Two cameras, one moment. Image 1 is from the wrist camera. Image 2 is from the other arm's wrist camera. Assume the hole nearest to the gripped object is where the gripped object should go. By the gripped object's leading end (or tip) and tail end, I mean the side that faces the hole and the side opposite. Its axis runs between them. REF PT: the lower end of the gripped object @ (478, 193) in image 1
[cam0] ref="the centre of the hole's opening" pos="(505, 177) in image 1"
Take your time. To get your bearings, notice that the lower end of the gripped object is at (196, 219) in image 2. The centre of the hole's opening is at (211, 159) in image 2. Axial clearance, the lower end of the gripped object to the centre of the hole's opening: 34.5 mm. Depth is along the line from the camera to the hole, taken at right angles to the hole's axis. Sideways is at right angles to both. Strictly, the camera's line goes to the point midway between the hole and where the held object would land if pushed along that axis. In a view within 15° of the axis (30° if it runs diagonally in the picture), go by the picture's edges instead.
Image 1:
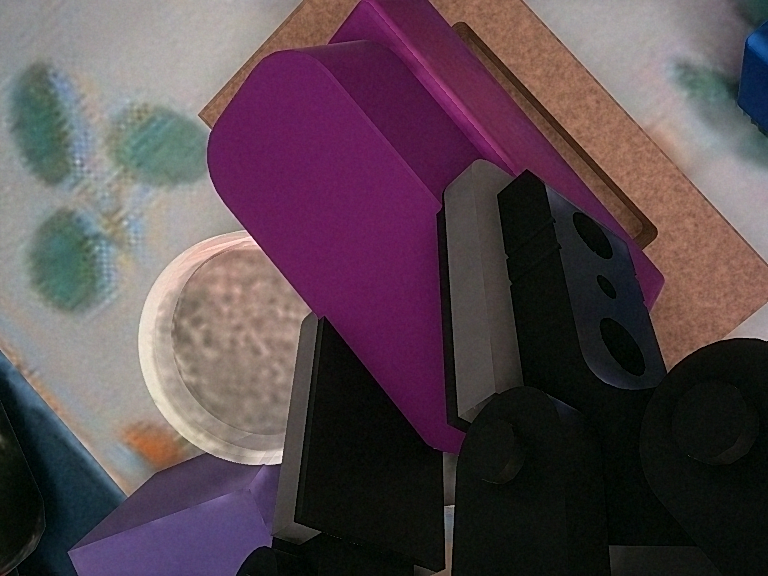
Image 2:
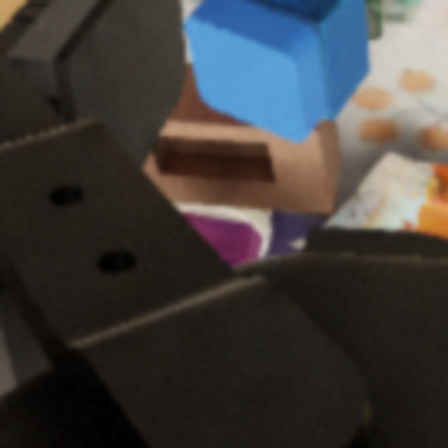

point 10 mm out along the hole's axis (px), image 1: (506, 178)
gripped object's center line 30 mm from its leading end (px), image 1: (399, 243)
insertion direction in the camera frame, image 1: [0.14, -0.15, 0.98]
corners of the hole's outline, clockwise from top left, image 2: (146, 134), (267, 142), (276, 182), (159, 174)
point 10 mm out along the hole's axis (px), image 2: (207, 174)
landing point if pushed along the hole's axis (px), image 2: (210, 166)
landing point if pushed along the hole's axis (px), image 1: (481, 189)
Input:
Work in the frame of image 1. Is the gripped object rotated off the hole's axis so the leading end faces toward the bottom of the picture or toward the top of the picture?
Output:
up
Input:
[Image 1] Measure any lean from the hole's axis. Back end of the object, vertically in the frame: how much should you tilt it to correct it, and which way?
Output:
12°, up
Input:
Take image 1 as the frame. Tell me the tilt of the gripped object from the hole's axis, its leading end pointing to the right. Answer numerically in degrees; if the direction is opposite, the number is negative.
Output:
+20
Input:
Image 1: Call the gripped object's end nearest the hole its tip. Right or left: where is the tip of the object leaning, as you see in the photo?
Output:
right
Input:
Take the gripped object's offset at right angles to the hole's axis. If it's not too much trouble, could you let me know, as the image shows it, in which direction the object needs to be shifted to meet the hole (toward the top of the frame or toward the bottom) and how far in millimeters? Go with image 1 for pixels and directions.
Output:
Toward the top of the frame, 2.6 mm
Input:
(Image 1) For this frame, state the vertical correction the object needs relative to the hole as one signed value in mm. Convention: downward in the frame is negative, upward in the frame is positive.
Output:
+2.6 mm
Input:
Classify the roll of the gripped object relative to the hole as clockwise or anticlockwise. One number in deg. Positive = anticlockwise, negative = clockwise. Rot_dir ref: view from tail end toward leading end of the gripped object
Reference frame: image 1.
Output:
-2
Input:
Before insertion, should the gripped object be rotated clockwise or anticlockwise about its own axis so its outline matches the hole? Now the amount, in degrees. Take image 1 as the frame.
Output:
anticlockwise, 2 degrees
